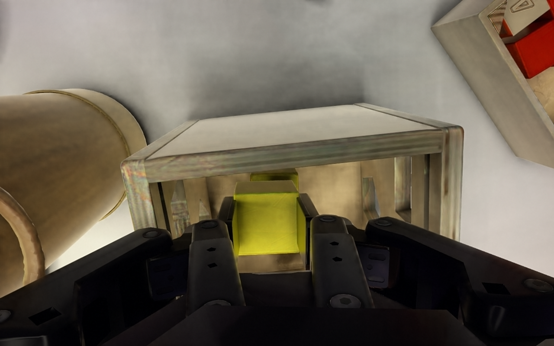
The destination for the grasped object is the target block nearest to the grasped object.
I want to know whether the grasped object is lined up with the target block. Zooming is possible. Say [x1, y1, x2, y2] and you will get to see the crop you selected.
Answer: [210, 150, 350, 290]
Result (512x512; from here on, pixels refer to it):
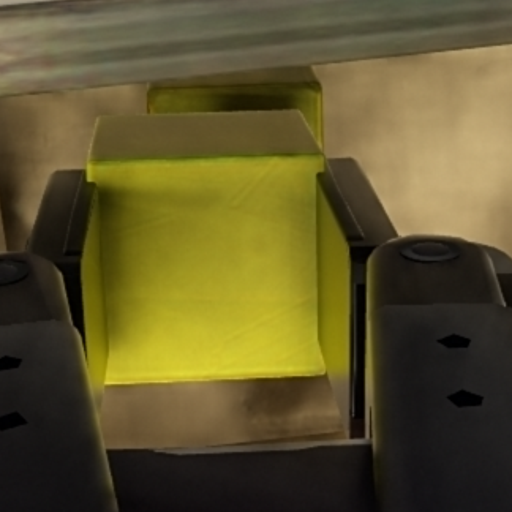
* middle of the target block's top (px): [237, 170]
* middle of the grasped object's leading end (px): [201, 209]
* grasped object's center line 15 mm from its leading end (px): [205, 240]
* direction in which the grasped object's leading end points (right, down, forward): [-0.07, -0.18, 0.98]
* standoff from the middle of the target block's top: 28.1 mm
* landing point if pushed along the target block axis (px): [197, 150]
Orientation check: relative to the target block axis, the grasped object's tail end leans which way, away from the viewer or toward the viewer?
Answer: toward
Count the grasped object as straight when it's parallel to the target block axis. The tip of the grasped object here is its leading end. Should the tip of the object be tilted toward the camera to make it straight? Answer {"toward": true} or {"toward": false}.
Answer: {"toward": true}
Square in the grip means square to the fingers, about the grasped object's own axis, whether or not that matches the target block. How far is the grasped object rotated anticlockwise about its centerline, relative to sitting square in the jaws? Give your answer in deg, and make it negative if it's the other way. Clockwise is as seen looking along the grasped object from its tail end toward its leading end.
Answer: 0
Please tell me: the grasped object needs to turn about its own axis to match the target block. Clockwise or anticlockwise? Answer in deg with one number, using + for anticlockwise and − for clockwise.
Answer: 1
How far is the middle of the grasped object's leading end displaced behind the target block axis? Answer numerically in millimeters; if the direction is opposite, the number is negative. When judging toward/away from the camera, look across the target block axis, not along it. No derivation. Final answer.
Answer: -4.2
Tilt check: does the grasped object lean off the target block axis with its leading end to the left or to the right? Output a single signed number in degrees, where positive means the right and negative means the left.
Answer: -1
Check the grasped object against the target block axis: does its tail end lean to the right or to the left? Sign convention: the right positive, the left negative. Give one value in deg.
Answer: 1
